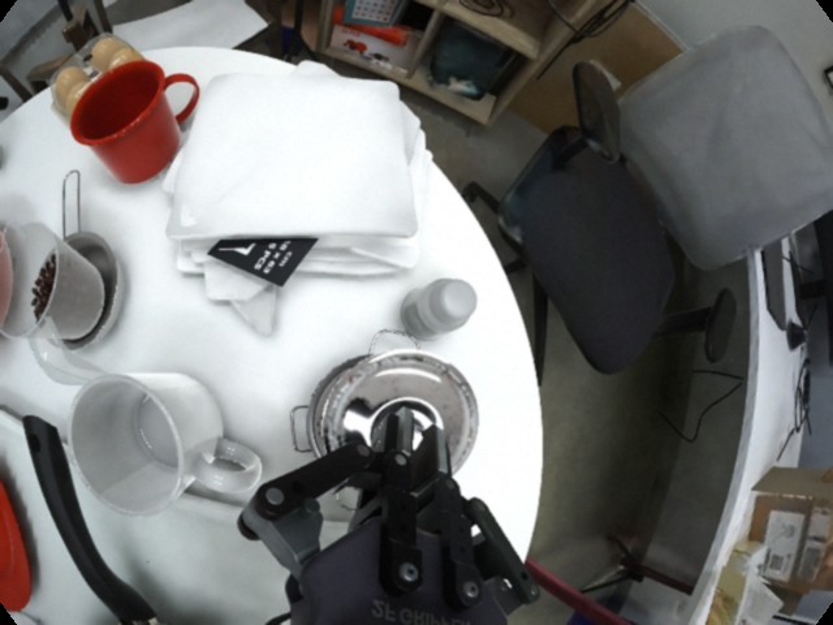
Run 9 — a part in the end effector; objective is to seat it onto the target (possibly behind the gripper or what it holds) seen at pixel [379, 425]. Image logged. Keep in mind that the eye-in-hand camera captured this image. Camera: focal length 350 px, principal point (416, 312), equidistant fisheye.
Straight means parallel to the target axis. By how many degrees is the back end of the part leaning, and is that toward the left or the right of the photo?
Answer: 4°, toward the left.

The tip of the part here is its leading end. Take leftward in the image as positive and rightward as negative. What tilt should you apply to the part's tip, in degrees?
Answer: 4°

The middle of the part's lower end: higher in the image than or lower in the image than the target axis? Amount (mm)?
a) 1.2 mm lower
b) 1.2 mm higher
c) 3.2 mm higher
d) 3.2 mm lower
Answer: c

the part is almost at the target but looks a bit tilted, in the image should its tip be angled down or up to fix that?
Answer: its tip should be angled down.

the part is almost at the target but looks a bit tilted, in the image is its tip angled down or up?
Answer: its tip is angled up.
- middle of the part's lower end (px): (403, 428)
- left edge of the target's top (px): (305, 425)
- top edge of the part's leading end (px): (406, 348)
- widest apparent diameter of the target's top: 142 px
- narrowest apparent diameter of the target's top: 138 px
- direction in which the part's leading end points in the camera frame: [-0.23, -0.01, 0.97]

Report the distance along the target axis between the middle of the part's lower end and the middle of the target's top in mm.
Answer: Unclear when looking along the axis: roughly 18 to 43 mm. A look from the side would settle it.
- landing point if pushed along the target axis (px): (390, 420)
